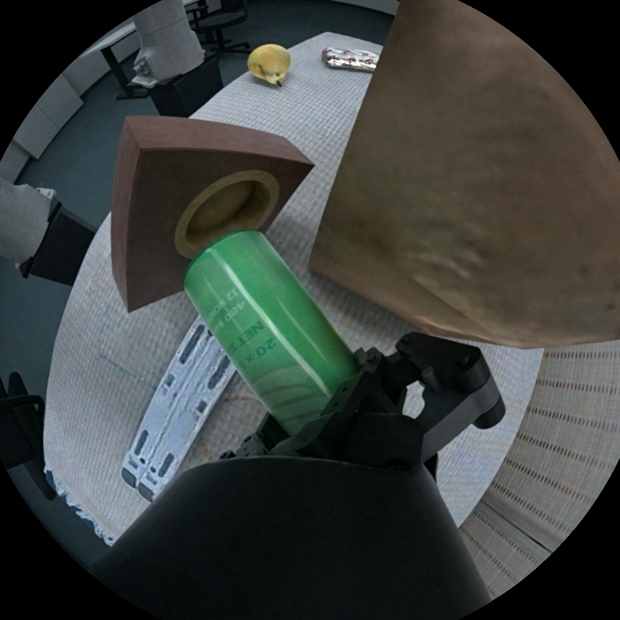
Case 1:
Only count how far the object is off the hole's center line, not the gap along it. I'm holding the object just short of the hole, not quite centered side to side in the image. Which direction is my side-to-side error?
Leftward.

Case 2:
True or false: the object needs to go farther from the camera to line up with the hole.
False

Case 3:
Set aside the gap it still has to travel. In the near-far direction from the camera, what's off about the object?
It's too far from the camera.

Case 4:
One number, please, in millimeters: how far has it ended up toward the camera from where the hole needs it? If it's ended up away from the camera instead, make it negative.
-11.6 mm
